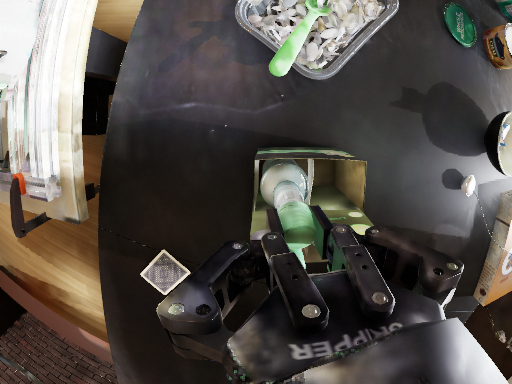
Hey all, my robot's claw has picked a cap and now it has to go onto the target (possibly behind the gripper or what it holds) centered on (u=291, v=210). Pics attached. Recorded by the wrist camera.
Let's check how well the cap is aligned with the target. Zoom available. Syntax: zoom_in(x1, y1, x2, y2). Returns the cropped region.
zoom_in(240, 160, 340, 260)
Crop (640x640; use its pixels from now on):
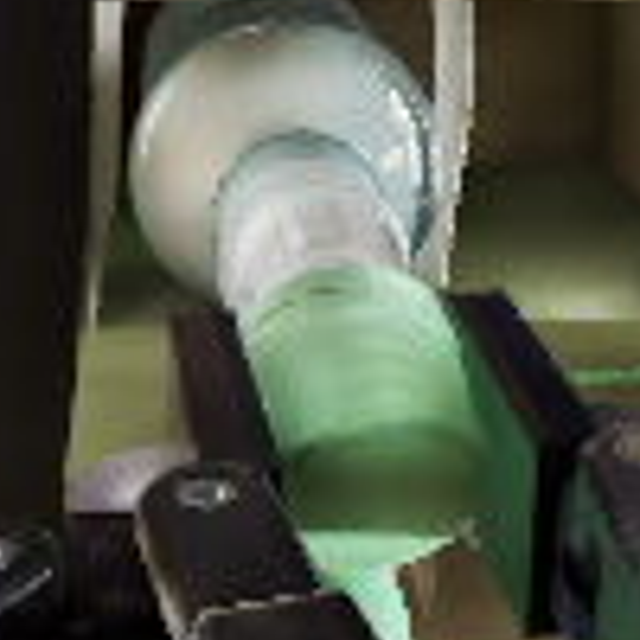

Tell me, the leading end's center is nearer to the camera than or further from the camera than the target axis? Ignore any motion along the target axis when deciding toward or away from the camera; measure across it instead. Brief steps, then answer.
Leading end at (336, 346), target at (330, 325)
Gap along the axis ≈ 10.8 mm
Pushed straight on, it lands at (326, 312)
Its miss has a component of 13.6 px nearer to the camera
Scale that way ≈ 7.91 px/mm
Offset = 13.6 / 7.91 = 1.7 mm
So: nearer

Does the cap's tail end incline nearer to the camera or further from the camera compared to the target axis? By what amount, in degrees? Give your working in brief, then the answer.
If it were straight, the cap would be seen about 23° from end-on
It's seen about 46° from end-on
Its tail end leans 46 - 23 = 23° further from the camera, so its leading end points nearer to the camera
So: further, 23°

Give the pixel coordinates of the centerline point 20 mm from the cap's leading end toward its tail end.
(369, 484)

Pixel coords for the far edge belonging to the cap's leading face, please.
(356, 417)

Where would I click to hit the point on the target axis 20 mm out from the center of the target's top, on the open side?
(349, 393)

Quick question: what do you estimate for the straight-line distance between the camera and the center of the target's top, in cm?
18.2 cm

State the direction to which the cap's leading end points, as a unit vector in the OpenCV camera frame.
[-0.07, -0.64, 0.77]

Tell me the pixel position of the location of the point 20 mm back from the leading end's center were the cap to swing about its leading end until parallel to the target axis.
(356, 422)
